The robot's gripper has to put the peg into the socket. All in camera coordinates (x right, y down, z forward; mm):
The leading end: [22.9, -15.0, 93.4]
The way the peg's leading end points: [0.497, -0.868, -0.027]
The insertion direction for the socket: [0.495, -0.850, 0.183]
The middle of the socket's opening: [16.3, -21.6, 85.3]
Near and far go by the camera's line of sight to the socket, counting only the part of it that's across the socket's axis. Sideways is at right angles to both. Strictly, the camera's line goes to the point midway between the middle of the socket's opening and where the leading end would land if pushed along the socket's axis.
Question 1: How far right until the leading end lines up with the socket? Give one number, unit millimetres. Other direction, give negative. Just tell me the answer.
-8
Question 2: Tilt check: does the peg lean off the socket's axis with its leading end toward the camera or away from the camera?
toward
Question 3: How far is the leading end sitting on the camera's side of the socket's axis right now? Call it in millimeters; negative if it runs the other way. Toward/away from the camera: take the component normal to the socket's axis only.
-9
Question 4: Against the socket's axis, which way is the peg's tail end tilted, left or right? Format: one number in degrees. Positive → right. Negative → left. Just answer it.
-0.7
